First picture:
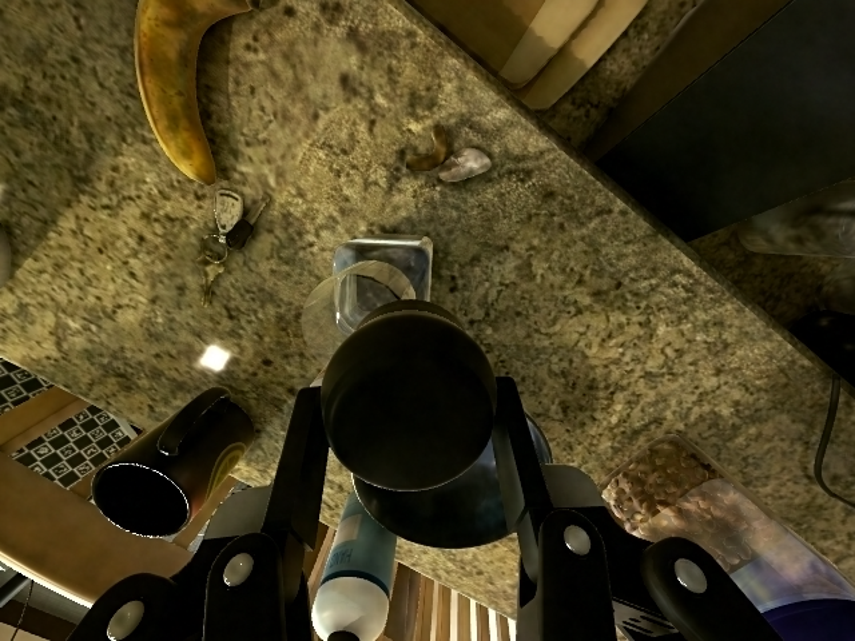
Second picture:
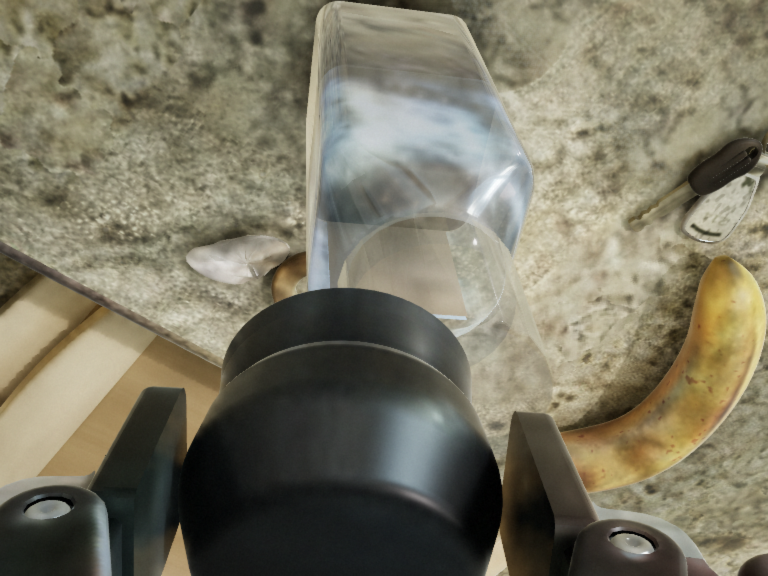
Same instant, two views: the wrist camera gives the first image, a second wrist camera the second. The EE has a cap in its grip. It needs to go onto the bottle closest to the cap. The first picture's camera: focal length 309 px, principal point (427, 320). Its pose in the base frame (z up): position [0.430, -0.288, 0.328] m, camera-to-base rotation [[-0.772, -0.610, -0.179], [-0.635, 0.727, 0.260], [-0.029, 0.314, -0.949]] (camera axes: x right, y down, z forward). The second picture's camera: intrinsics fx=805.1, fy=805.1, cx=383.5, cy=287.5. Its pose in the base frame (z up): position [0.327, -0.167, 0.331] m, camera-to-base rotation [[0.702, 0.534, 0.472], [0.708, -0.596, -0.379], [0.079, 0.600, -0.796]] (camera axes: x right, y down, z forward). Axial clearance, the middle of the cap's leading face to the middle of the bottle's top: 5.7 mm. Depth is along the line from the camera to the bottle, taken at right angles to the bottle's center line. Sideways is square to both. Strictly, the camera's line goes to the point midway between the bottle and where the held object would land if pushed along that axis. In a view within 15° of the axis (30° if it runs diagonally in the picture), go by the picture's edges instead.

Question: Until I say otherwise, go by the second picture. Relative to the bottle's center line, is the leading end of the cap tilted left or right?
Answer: Right
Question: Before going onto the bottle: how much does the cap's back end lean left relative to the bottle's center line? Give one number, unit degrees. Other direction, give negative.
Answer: 4
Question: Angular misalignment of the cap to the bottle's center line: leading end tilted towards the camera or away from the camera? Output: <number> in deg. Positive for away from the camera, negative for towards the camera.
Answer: 1
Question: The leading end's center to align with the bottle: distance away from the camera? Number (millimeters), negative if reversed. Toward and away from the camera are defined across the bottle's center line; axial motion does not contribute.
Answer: 14
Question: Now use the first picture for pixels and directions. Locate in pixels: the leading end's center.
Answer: (410, 358)
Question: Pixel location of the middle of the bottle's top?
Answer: (355, 329)
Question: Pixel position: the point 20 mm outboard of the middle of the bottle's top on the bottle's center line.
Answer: (340, 349)
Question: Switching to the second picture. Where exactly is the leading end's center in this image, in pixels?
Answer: (346, 387)
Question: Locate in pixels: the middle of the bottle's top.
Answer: (449, 403)
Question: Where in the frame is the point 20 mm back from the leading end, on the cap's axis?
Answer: (343, 467)
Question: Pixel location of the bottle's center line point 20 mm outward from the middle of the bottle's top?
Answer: (465, 480)
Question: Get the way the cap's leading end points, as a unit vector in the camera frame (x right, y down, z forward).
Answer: [0.00, -0.59, 0.81]
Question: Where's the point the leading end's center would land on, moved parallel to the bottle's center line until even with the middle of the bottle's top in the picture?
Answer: (345, 366)
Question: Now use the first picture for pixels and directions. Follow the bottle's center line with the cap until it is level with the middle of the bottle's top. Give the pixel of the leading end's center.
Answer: (411, 352)
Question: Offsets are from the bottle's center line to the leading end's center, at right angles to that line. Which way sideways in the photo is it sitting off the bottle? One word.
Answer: right
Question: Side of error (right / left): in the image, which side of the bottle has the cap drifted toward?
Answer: Right
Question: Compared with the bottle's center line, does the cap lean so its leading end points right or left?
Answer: Left
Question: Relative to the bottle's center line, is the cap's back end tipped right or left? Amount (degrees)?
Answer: 4° right
